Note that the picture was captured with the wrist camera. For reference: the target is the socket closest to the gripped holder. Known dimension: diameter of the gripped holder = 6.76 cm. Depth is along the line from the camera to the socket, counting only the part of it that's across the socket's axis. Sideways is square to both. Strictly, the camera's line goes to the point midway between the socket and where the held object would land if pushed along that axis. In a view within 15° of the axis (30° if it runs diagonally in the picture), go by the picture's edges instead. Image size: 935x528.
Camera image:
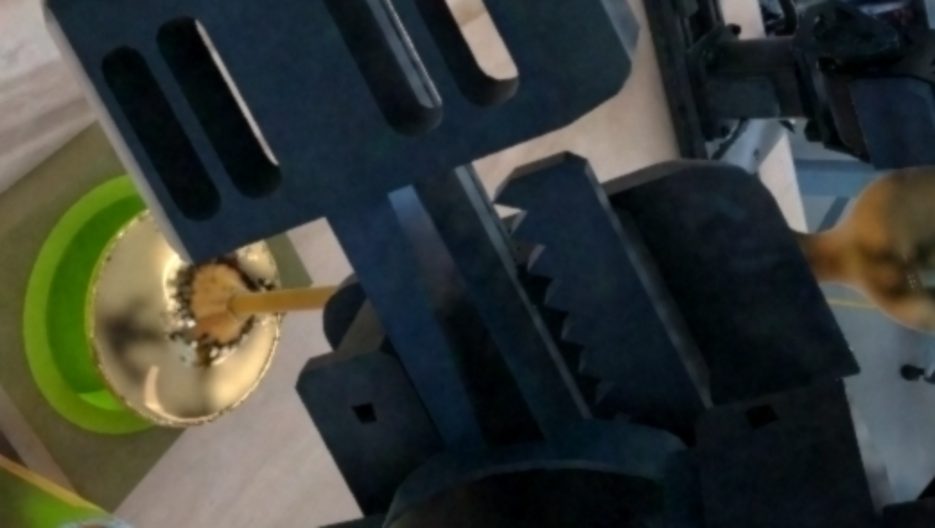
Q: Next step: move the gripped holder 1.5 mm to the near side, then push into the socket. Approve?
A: Not yet. Swing the gripped holder's back end 8° toward the bottom of the picture and 9° to the far side, pivoting on its leading end. Then make that move, and slide it straight in.

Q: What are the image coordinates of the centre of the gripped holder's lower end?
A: (187, 308)

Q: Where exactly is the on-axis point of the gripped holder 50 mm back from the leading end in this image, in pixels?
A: (277, 301)

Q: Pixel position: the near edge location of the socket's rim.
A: (52, 277)

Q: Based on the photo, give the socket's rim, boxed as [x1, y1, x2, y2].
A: [45, 193, 226, 410]

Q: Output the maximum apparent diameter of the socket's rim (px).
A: 222 px

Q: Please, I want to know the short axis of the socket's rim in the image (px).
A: 173 px

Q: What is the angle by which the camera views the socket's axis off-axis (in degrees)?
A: 35°

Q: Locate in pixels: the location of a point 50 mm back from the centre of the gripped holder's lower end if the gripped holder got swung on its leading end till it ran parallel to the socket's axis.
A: (293, 333)

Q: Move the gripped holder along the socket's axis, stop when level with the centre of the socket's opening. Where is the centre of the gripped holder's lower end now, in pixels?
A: (147, 299)
